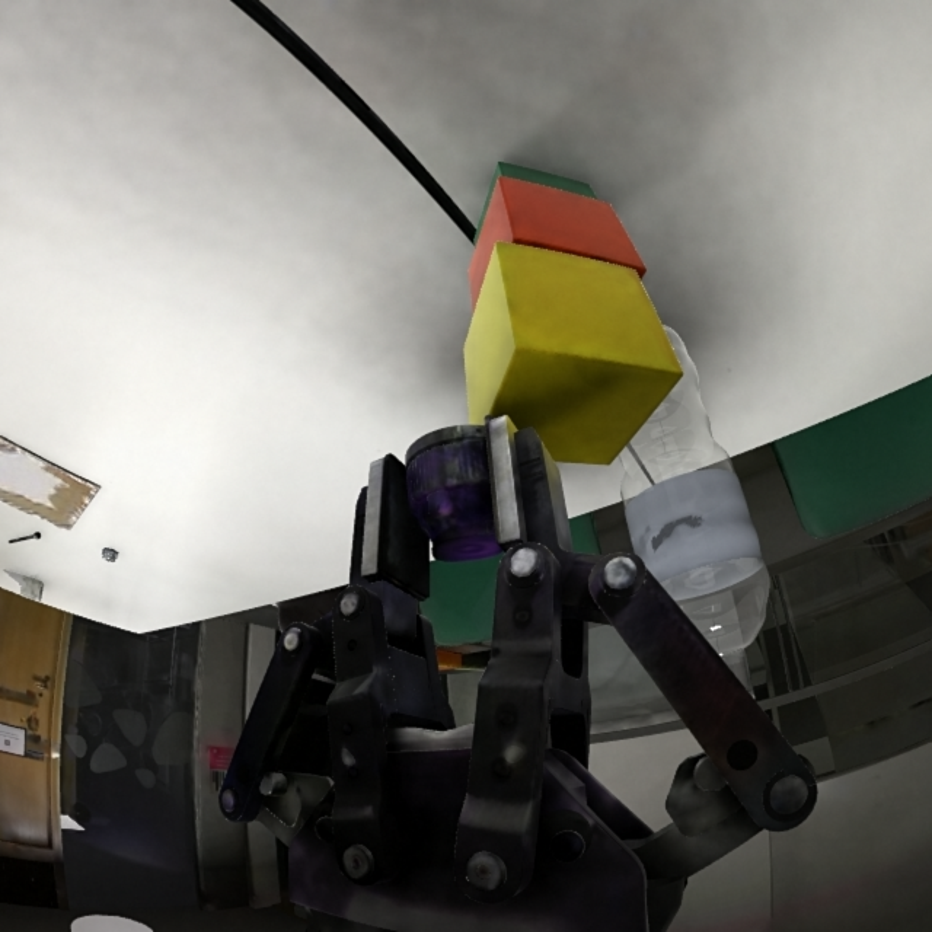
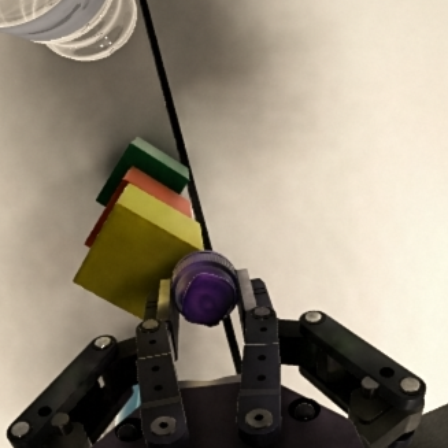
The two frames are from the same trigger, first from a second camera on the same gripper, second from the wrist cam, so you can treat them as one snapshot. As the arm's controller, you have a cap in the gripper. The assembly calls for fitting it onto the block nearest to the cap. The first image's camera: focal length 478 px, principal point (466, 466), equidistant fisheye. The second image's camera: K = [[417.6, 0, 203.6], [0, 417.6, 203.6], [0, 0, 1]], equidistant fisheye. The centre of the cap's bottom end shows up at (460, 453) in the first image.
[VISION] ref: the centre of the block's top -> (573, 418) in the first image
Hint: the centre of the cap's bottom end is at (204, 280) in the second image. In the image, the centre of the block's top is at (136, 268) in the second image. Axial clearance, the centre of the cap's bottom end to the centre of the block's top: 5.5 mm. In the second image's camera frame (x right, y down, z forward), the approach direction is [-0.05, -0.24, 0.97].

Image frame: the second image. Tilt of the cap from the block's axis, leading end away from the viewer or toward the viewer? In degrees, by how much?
Away, 4°
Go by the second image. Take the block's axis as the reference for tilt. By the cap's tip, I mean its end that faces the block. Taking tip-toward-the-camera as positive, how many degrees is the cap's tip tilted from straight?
-4 degrees
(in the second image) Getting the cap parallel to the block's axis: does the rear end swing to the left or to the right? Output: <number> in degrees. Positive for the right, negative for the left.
+2
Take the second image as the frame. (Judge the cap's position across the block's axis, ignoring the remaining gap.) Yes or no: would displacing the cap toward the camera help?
Yes
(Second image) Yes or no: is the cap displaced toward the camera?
No
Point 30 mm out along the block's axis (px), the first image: (593, 511)
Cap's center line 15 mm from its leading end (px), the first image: (465, 501)
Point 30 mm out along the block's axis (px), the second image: (129, 295)
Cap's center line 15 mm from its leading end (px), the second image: (205, 292)
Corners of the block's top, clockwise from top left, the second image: (116, 201), (205, 252), (155, 327), (71, 282)
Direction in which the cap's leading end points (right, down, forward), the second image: [-0.02, -0.16, 0.99]
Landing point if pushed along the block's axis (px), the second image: (204, 276)
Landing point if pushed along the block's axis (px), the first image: (459, 437)
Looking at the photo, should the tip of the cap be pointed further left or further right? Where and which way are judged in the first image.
It should be pointed further right.
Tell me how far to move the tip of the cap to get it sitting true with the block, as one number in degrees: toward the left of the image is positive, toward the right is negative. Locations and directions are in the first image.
-2°
